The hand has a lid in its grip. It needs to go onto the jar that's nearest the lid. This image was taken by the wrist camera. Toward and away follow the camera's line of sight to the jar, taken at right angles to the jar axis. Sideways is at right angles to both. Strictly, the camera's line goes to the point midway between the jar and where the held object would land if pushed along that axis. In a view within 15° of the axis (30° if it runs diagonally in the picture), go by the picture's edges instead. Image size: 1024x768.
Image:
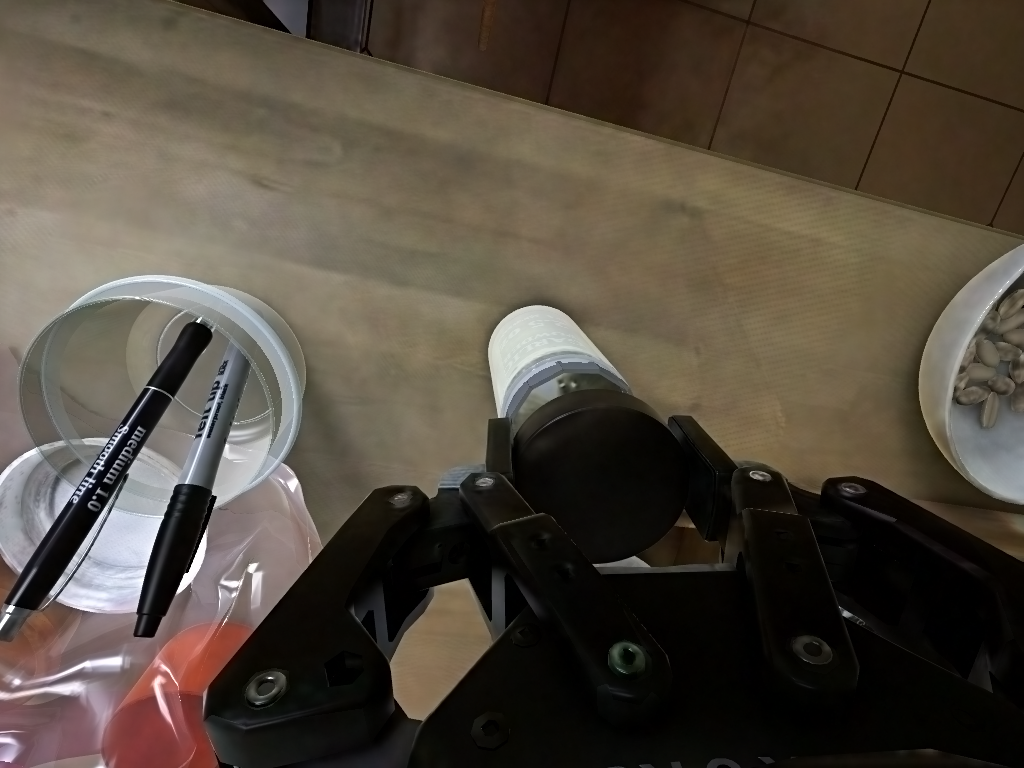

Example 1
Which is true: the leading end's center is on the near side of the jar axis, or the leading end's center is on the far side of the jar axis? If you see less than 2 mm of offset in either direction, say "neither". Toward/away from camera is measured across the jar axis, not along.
Far side

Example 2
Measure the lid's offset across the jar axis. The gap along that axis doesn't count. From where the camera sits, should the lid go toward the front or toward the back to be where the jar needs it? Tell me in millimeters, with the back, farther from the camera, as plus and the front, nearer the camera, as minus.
-4.3 mm

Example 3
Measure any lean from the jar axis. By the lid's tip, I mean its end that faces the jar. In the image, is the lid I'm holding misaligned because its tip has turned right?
Yes

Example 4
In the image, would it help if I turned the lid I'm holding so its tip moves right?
No
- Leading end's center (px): (592,467)
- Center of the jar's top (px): (576,434)
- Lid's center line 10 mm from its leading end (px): (598,484)
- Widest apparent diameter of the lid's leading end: 171 px
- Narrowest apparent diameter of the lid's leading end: 148 px
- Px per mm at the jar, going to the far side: 2.7
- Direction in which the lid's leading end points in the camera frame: [-0.04, -0.34, 0.94]
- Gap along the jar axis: 15.6 mm
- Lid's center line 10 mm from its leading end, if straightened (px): (600,482)
